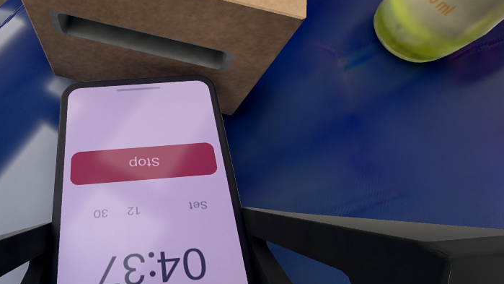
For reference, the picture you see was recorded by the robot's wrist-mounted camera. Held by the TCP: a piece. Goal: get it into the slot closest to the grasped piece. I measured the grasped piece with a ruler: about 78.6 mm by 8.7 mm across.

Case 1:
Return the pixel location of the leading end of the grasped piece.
[138, 81]

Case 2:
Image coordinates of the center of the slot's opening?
[142, 42]

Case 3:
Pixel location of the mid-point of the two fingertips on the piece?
[148, 228]

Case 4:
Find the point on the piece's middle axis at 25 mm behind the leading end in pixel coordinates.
[141, 122]

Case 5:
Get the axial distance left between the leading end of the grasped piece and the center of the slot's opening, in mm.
12.5 mm

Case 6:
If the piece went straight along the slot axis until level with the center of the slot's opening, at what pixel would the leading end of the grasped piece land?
[143, 62]

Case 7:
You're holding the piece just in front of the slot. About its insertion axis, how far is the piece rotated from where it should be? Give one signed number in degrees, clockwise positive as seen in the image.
-6°

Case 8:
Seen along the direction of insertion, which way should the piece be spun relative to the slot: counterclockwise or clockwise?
It should be spun clockwise.

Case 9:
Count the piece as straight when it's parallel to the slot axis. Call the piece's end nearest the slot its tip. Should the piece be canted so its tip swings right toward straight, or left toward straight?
Right

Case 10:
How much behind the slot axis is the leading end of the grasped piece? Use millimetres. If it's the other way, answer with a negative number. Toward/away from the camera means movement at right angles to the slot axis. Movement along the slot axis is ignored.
14.3

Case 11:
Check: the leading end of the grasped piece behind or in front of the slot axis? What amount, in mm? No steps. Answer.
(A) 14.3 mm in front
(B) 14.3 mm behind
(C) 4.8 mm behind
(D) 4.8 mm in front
B

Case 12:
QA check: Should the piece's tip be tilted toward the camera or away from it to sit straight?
The tip should be tilted 9° toward the camera.

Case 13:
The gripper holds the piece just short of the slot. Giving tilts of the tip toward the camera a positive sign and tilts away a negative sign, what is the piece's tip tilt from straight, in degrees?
-9°
